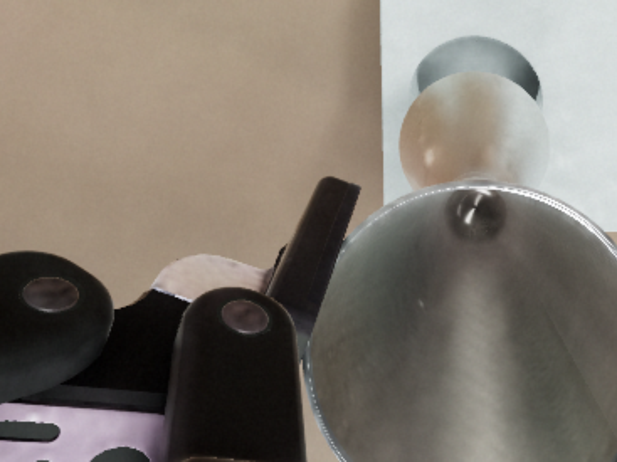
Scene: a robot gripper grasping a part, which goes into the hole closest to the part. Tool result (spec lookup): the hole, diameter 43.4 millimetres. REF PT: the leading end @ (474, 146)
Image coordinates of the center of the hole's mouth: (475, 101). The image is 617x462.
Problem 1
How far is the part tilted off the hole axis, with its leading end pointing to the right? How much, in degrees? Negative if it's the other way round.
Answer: -2
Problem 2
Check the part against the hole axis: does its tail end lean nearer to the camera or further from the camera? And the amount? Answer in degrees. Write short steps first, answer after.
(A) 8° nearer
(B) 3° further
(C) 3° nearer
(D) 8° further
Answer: If it were straight, the part would be seen about 22° from end-on
It's seen about 14° from end-on
Its tail end leans 22 - 14 = 8° nearer to the camera, so its leading end points further from the camera
Final answer: A
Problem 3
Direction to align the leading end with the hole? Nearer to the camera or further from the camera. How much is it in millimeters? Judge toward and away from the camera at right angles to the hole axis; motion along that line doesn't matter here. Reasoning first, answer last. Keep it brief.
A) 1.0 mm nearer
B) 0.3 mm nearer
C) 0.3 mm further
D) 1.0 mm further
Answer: Leading end at (474, 146), hole at (475, 101)
Gap along the axis ≈ 35.1 mm
Pushed straight in, it lands at (479, 105)
Its miss has a component of 3.1 px further from the camera
Scale that way ≈ 2.97 px/mm
Offset = 3.1 / 2.97 = 1.0 mm
Final answer: A
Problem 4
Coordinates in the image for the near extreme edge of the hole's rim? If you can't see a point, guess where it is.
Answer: (483, 36)
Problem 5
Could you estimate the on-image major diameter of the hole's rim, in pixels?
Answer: 135
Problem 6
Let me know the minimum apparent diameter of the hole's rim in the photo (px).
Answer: 128
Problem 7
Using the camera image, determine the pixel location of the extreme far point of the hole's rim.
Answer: (467, 164)
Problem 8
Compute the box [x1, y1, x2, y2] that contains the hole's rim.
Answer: [408, 35, 543, 165]
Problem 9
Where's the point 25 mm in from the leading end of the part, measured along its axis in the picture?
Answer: (474, 170)
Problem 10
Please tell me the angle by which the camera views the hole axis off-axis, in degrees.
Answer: 19
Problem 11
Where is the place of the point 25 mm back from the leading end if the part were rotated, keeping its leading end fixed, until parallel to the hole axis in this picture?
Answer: (470, 183)
